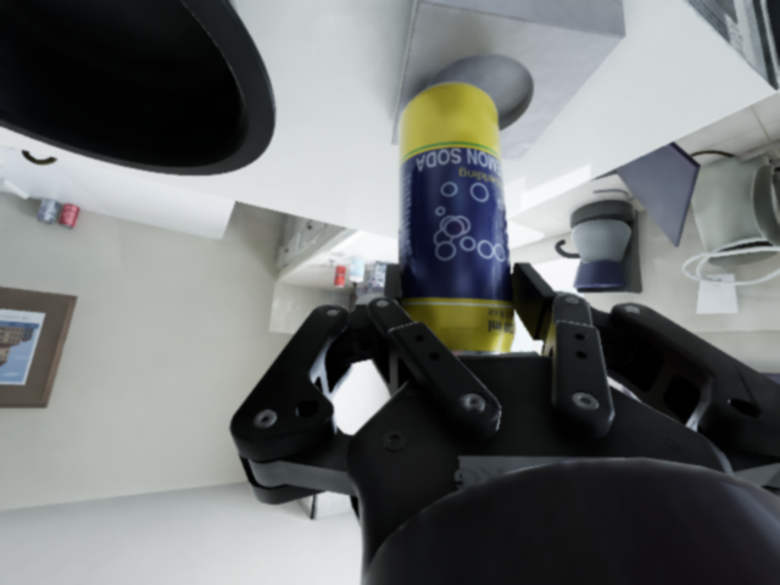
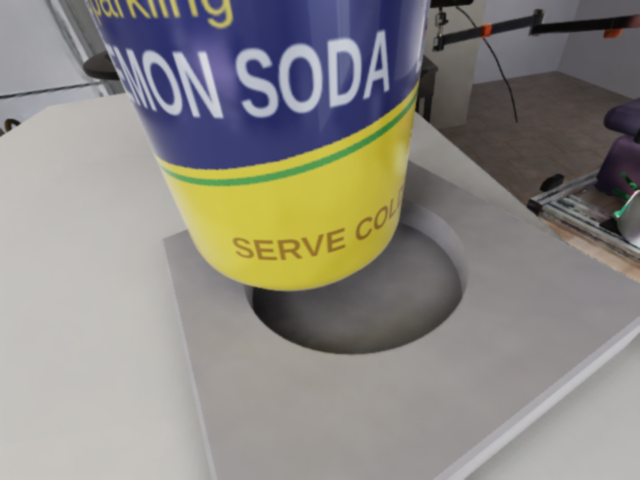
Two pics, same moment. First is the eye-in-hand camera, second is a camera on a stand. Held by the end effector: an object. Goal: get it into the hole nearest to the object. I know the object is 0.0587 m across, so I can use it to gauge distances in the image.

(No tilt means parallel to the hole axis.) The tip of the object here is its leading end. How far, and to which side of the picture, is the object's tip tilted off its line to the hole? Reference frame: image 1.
3.8° to the left
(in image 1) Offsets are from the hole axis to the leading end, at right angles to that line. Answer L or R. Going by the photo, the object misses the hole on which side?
L
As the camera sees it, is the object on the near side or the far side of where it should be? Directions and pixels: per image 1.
the far side
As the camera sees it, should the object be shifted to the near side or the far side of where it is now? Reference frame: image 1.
the near side
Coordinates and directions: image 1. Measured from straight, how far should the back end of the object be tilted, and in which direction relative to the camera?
1.6°, away from the camera
